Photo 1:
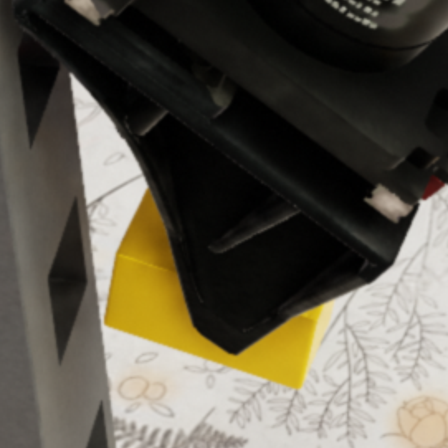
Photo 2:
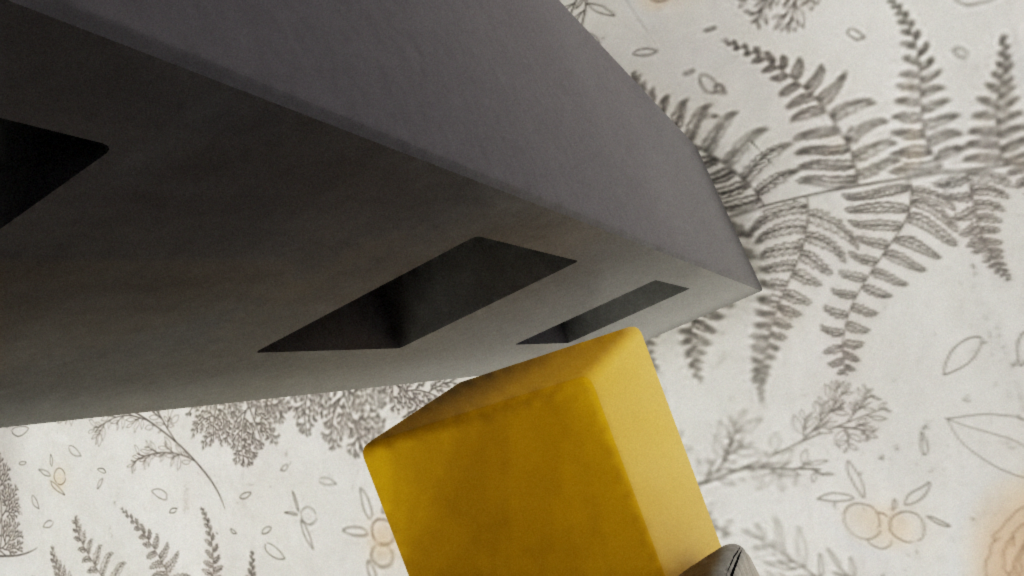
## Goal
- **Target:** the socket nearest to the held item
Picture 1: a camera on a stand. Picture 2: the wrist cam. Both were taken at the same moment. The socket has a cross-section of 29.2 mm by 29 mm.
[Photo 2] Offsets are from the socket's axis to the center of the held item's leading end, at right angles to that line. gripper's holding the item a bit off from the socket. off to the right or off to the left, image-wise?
to the right
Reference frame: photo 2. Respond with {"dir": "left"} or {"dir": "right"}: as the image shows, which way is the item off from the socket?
{"dir": "right"}
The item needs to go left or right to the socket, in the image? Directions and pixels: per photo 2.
Left
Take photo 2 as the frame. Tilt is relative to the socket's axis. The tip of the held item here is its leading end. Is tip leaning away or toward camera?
toward
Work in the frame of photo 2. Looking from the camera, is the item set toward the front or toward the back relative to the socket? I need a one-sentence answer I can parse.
It is set toward the front.
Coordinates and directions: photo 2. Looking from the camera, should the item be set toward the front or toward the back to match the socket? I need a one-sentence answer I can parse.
It should be set toward the back.
